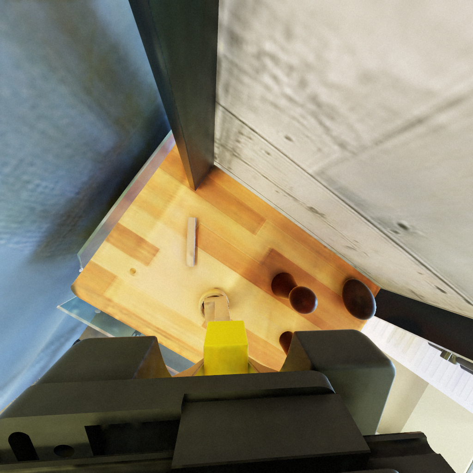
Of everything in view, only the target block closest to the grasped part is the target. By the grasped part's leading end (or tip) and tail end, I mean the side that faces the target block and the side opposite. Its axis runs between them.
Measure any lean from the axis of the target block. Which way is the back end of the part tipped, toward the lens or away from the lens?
Away from the lens
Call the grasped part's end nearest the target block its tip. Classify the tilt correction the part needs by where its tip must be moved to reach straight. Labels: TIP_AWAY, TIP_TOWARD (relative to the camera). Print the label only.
TIP_AWAY
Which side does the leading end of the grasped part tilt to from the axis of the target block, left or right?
Right
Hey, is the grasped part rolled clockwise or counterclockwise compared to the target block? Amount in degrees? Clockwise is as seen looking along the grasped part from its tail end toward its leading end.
Clockwise, 4 degrees
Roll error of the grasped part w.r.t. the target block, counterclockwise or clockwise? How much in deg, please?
Clockwise, 4 degrees
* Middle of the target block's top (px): (223,330)
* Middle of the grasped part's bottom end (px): (225,355)
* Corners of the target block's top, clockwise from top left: (214,317), (229,315), (231,344), (216,346)
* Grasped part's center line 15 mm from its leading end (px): (226,371)
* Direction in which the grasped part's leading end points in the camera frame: [-0.06, -0.08, 0.99]
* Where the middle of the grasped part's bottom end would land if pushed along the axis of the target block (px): (223,330)
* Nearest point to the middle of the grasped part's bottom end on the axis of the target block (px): (225,355)
